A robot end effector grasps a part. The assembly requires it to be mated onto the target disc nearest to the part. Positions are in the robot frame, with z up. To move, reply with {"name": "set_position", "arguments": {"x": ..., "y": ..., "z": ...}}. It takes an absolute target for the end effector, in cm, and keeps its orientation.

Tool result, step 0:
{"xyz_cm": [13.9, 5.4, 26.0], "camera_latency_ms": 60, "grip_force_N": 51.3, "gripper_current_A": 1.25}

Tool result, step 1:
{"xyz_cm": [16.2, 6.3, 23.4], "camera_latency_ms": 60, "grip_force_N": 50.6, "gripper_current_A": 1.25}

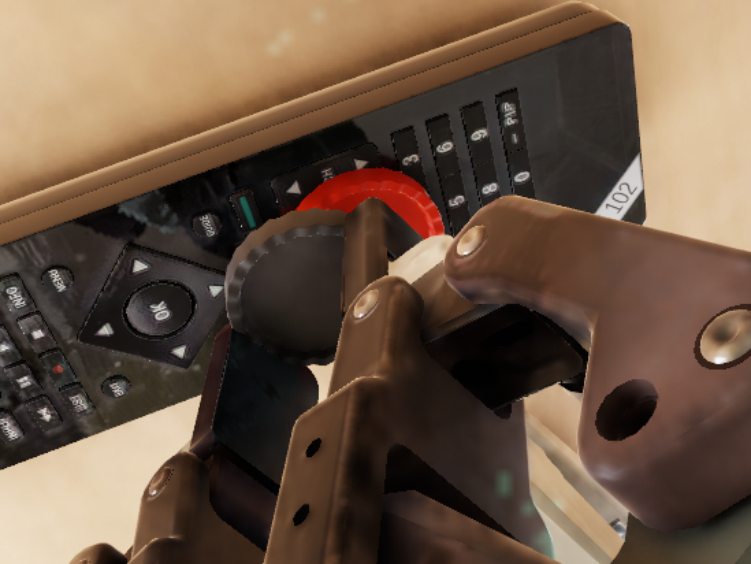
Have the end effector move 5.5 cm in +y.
{"name": "set_position", "arguments": {"x": 16.2, "y": 11.8, "z": 23.4}}
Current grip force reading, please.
50.6 N
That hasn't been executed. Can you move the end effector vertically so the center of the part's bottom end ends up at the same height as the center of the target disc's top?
{"name": "set_position", "arguments": {"x": 16.2, "y": 6.3, "z": 22.3}}
